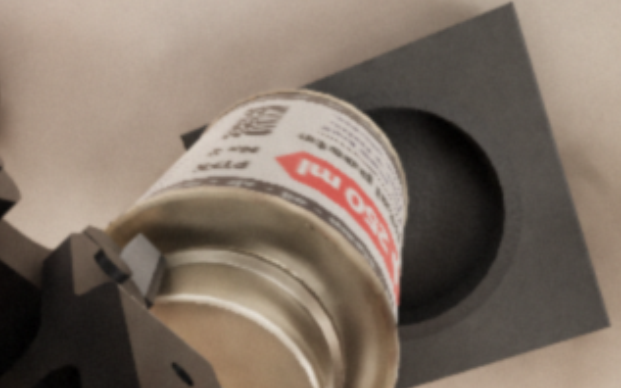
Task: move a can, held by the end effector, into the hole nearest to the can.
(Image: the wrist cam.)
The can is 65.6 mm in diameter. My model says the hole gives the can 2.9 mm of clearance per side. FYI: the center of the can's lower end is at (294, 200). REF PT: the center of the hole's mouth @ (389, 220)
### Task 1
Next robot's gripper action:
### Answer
Tilt the can's tail end 5.9° to the right and 13.7° toward the top of the picture, pivoting on its leading end. Move the can 29.7 mm to the right and 8.9 mm toward the bottom of the picture. Then slide it straight in.
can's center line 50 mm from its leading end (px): (258, 278)
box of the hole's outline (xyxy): [279, 107, 503, 326]
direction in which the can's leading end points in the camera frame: [0.21, -0.45, 0.87]
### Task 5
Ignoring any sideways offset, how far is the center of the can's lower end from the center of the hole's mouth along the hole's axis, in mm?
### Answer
Unclear when looking along the axis: about 7 to 31 mm. A look from the side would help.
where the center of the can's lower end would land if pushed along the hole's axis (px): (297, 191)
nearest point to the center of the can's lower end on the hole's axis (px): (394, 231)
